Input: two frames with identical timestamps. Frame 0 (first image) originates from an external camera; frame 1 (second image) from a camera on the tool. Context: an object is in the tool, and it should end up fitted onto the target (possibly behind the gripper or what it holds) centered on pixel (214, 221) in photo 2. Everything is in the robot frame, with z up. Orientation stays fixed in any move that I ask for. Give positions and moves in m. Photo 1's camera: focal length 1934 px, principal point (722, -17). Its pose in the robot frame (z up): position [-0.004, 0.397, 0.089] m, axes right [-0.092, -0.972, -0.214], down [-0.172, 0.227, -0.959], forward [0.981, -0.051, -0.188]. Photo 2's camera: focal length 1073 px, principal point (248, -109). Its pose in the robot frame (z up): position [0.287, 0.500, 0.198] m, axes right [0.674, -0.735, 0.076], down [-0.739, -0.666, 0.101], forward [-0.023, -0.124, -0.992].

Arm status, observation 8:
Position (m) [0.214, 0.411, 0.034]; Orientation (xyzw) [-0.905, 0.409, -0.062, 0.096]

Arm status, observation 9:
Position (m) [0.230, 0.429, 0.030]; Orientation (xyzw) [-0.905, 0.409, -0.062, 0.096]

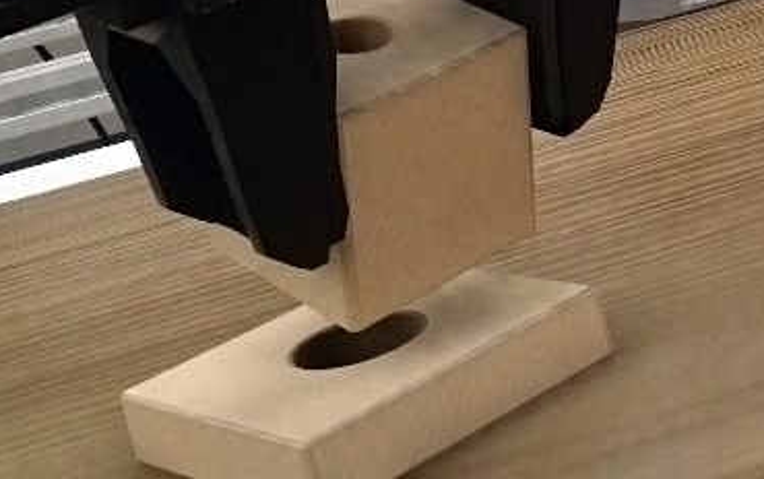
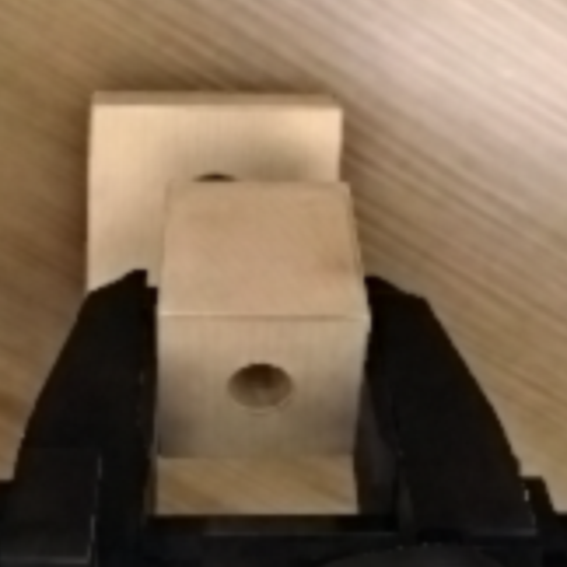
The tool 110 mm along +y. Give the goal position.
[0.230, 0.539, 0.030]
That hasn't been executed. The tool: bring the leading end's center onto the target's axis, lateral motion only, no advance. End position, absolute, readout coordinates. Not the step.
[0.226, 0.434, 0.030]
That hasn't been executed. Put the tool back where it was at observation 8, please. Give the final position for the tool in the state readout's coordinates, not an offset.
[0.214, 0.411, 0.034]
